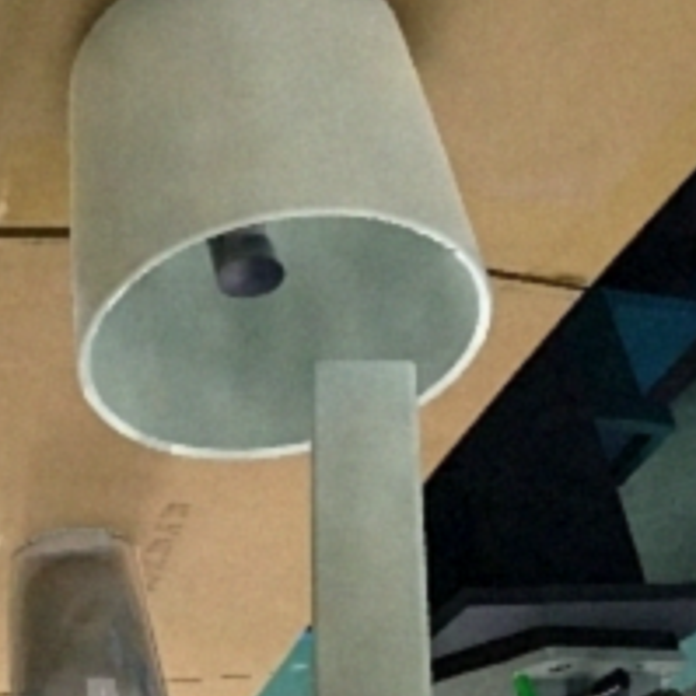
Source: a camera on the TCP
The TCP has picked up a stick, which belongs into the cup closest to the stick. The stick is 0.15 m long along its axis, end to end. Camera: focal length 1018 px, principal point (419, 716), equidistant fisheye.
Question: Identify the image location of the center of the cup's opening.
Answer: (288, 353)
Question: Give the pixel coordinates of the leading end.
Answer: (362, 364)
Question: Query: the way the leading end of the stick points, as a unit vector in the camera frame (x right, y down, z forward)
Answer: [-0.04, -0.97, 0.24]
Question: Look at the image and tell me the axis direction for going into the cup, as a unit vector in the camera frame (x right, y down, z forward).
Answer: [-0.21, -0.95, 0.24]
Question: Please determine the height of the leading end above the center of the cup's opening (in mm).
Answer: 5.8 mm
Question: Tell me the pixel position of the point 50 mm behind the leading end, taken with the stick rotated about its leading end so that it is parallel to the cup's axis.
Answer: (416, 596)
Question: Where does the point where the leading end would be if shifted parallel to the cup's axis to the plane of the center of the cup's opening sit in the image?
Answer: (356, 340)
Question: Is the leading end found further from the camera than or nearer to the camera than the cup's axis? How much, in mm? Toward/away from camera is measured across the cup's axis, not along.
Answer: Further, 0.6 mm
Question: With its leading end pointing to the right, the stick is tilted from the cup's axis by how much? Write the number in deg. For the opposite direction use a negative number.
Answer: +10
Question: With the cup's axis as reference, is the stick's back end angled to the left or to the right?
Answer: Left
